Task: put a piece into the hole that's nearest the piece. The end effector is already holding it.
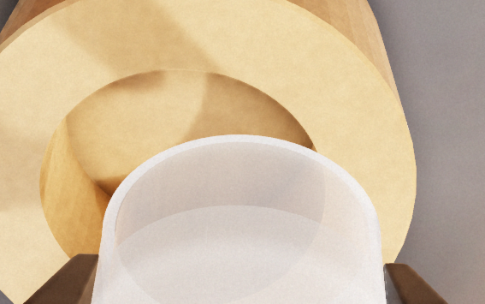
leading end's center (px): (241, 240)
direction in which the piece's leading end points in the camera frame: [0.02, -0.54, 0.84]
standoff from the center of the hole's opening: 10.0 mm
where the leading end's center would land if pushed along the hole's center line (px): (242, 195)
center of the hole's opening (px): (182, 195)
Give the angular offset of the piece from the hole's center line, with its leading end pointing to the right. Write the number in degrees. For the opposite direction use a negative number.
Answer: 0
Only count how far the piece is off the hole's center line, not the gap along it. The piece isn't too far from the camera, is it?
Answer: No, it isn't.
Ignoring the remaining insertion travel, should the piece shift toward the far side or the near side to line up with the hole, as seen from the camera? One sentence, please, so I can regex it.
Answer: It should shift toward the far side.
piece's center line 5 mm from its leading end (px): (240, 270)
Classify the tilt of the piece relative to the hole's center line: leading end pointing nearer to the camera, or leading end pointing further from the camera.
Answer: nearer
